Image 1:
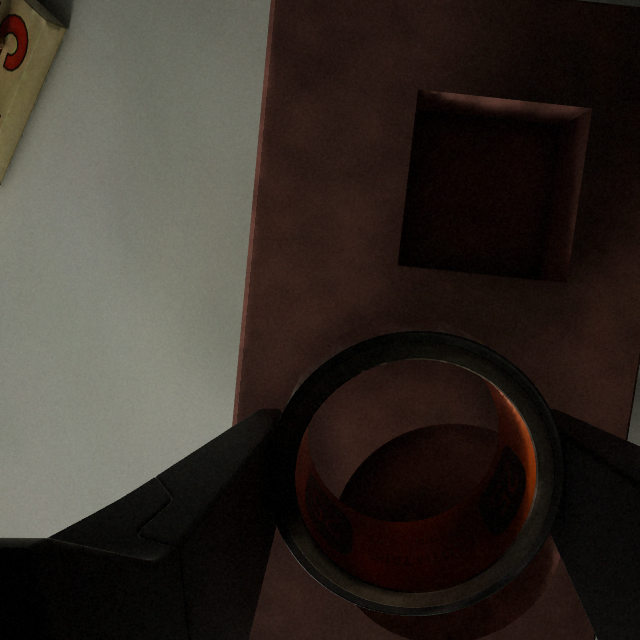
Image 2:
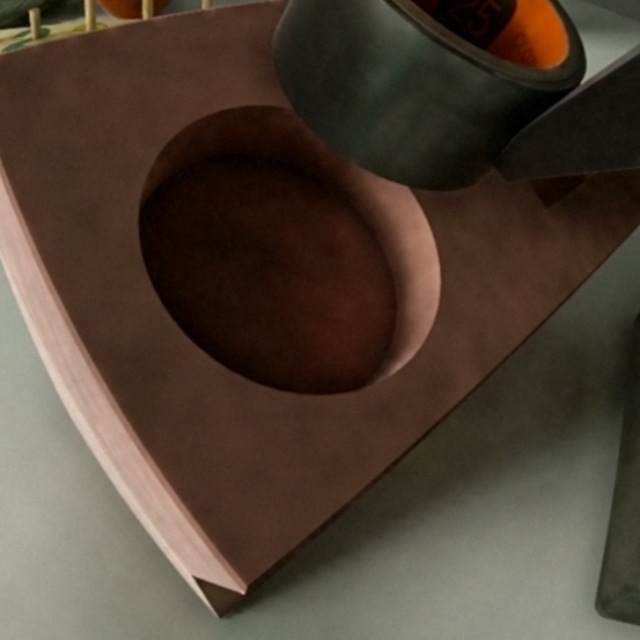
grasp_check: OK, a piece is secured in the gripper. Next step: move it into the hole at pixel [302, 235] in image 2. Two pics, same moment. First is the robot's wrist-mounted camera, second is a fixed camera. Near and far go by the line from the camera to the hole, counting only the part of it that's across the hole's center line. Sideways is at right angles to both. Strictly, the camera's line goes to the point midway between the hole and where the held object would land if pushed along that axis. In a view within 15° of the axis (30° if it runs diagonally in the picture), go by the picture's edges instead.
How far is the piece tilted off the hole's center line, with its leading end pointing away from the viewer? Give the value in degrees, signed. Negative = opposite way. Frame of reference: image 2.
-1

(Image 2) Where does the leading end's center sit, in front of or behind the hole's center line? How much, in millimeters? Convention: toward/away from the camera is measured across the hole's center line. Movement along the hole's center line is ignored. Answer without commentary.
behind, 29.6 mm

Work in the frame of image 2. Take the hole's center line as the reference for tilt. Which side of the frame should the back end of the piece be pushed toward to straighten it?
Right

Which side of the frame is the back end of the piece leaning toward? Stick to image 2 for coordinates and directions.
Left
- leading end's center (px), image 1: (402, 431)
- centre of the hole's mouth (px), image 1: (447, 535)
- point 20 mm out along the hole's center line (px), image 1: (470, 584)
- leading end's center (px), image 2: (394, 85)
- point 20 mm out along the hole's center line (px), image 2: (359, 165)
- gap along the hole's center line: 11.5 mm
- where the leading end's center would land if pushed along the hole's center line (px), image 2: (364, 123)
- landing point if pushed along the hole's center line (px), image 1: (394, 416)
